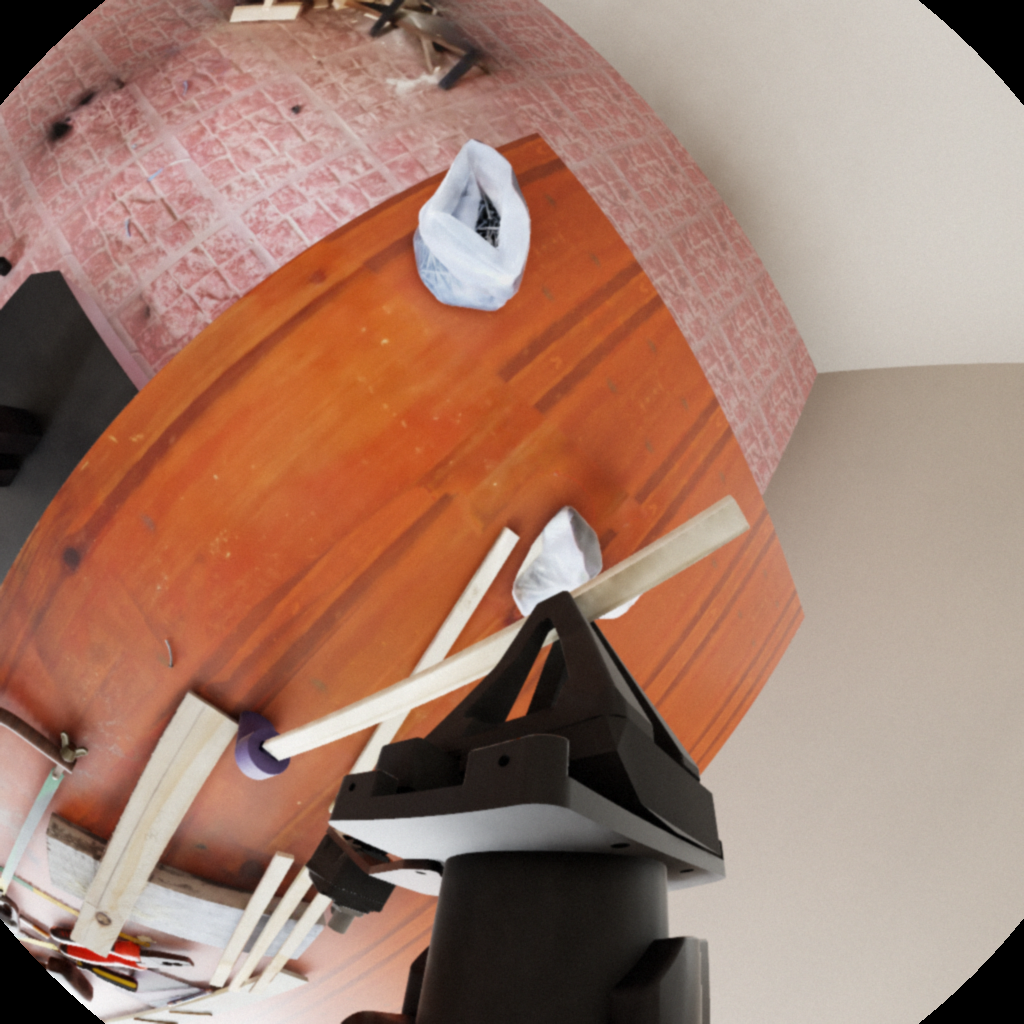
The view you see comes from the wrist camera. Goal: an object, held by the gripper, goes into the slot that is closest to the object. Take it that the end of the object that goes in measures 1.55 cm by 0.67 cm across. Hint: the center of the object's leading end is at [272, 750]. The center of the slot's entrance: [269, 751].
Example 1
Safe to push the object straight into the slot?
No. Turn the object 8.8 deg anticlockwise, as seen from its tail end. Then push it straight in.

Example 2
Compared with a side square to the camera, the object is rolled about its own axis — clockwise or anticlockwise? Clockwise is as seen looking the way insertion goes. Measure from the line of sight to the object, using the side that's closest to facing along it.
Anticlockwise

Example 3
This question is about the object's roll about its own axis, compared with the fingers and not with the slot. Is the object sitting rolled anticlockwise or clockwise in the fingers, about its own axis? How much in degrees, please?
Clockwise, 8.5 deg
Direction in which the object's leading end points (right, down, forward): [-0.79, 0.52, 0.31]
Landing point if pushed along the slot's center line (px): [269, 751]
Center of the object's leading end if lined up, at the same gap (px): [272, 750]
